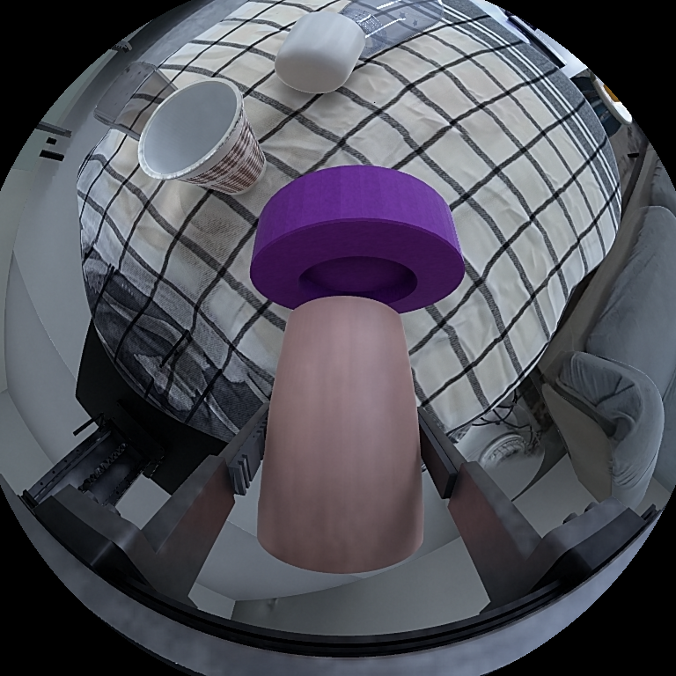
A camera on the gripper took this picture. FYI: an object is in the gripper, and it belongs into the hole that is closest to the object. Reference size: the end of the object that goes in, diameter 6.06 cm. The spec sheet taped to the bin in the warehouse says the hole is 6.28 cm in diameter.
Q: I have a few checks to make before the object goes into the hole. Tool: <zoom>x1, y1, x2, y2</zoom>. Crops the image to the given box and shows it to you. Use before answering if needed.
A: <zoom>80, 200, 480, 600</zoom>
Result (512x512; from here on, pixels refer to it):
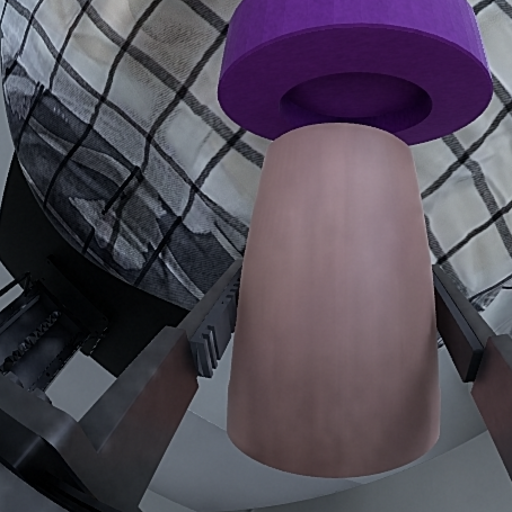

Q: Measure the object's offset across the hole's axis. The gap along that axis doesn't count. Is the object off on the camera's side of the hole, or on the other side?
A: the other side

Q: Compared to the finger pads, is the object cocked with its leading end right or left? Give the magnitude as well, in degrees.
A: 0 degrees

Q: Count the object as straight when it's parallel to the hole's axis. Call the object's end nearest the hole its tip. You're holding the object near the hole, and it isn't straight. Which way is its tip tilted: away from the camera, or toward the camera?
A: away

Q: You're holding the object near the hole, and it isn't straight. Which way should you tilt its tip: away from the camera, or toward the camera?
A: toward

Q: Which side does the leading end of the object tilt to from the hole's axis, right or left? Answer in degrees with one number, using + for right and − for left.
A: 1
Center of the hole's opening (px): (355, 111)
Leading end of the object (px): (339, 157)
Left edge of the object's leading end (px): (268, 157)
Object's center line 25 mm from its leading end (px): (338, 218)
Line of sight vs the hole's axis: 66 degrees
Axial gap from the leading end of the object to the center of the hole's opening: 18.5 mm
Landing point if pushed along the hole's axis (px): (339, 115)
